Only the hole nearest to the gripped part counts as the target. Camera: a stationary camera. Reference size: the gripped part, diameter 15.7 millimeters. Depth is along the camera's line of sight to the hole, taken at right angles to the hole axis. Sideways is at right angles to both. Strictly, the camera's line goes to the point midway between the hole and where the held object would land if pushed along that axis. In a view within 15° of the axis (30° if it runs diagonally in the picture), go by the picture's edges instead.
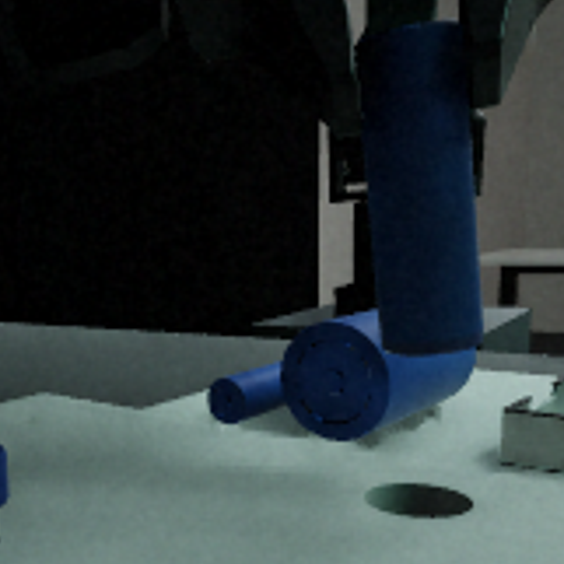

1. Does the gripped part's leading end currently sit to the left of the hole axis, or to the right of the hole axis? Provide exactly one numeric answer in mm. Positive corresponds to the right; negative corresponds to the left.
2
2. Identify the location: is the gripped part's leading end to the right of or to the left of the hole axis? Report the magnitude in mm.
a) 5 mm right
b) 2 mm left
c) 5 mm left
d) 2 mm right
d
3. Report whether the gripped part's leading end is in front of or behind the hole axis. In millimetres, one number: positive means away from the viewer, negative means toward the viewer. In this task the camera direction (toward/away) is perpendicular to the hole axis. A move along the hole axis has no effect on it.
6
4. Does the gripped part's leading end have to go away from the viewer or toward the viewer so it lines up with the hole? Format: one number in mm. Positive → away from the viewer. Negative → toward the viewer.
-6
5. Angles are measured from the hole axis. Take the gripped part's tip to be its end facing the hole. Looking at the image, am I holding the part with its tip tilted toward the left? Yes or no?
No
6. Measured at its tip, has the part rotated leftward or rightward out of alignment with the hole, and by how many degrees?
Rightward, 6°
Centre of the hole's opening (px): (416, 499)
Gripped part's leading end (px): (431, 345)
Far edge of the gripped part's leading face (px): (431, 336)
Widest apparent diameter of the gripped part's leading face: 103 px
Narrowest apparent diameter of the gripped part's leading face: 20 px
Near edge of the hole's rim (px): (415, 516)
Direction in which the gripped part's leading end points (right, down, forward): [0.16, 0.97, 0.20]
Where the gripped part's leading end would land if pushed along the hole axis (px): (427, 489)
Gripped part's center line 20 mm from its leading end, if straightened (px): (435, 222)
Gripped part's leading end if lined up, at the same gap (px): (421, 350)
